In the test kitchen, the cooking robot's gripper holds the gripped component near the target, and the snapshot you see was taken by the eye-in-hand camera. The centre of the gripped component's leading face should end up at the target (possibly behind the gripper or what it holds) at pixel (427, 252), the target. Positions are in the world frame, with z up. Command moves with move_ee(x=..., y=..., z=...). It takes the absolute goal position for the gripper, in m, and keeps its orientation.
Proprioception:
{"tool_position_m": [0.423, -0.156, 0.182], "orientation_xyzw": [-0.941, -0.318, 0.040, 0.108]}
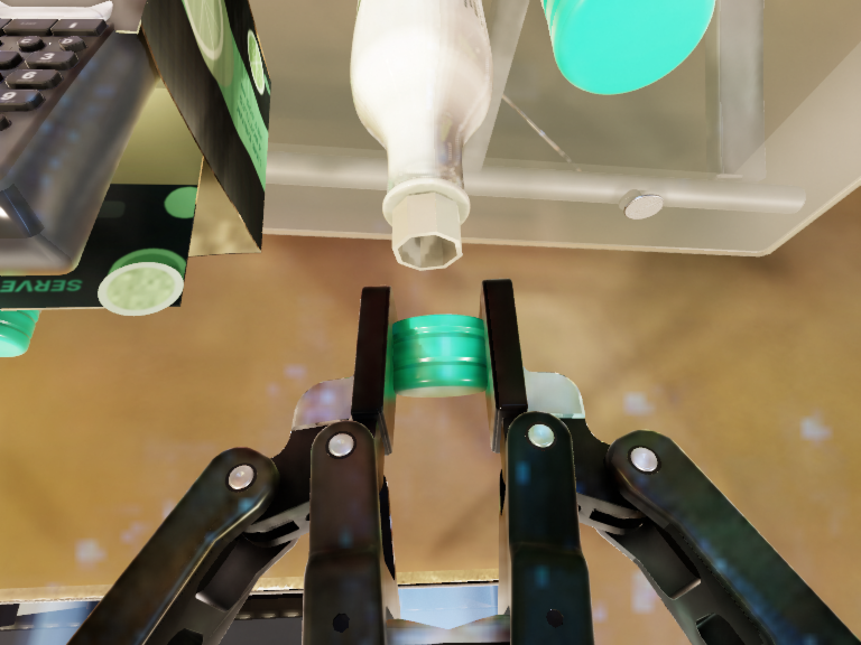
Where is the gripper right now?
[0.423, -0.156, 0.182]
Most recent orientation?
[-0.941, -0.318, 0.040, 0.108]
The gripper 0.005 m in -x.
move_ee(x=0.418, y=-0.156, z=0.182)
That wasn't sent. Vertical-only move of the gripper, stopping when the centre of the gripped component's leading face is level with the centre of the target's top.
move_ee(x=0.423, y=-0.156, z=0.156)
